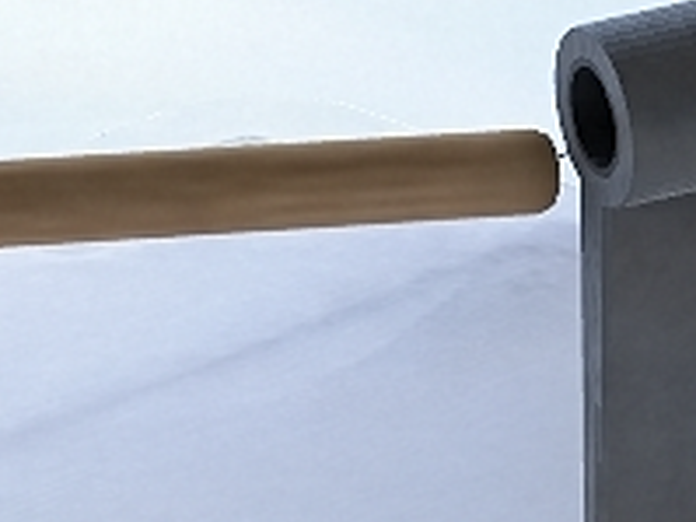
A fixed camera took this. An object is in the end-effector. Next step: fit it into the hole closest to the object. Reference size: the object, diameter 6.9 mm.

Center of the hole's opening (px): [593, 117]
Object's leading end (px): [549, 170]
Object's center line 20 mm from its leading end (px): [312, 185]
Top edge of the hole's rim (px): [581, 65]
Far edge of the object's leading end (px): [535, 174]
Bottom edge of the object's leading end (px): [552, 214]
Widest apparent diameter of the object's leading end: 86 px
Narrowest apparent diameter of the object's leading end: 28 px
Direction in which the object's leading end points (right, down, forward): [0.96, -0.05, 0.28]
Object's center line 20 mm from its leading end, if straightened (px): [320, 222]
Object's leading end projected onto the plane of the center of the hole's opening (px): [562, 167]

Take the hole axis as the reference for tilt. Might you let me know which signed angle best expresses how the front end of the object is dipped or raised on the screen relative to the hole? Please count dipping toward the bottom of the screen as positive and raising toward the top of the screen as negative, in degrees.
+9°

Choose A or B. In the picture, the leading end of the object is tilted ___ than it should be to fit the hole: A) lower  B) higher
A

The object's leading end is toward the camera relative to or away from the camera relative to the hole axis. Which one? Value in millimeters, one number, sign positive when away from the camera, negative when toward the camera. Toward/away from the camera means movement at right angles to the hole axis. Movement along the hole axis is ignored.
8.7

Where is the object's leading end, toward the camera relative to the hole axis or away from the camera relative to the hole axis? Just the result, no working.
Away
